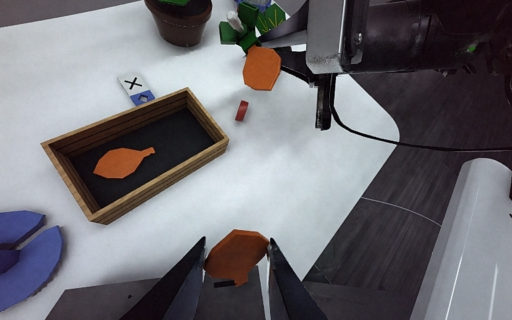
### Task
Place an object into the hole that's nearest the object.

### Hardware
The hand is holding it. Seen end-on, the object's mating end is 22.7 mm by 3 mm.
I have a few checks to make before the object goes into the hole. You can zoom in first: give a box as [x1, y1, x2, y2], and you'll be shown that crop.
[150, 130, 340, 320]
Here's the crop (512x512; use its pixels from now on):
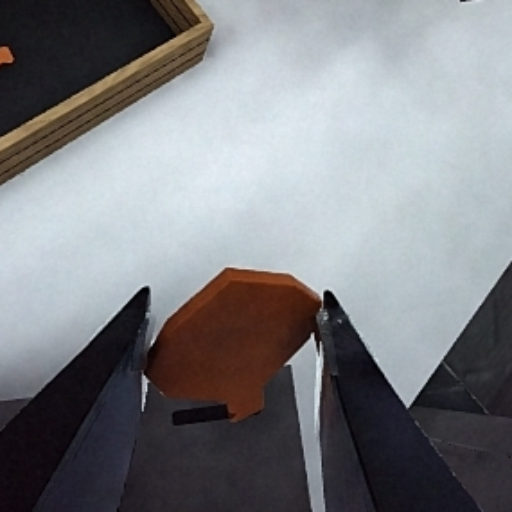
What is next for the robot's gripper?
Swing the object's rear end 10° to the far side, pivoting on its leading end. Twist it 15° clockwise, as seen from its rear end. Shift the object 7 mm left and 12 mm to the far side. Then push it straight in.
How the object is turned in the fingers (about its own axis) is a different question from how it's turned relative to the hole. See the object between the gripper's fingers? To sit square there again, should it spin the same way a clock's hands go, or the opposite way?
It should spin the same way as a clock's hands, by 22°.
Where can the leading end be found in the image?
[245, 409]
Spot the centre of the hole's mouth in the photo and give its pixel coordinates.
[216, 412]
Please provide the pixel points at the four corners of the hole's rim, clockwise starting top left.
[171, 411], [259, 399], [261, 414], [171, 426]
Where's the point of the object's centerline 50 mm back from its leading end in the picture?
[231, 298]
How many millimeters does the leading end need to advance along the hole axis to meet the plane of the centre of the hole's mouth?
21 mm
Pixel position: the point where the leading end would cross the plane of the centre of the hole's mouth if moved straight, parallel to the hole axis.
[249, 457]
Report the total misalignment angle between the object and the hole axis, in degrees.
10°
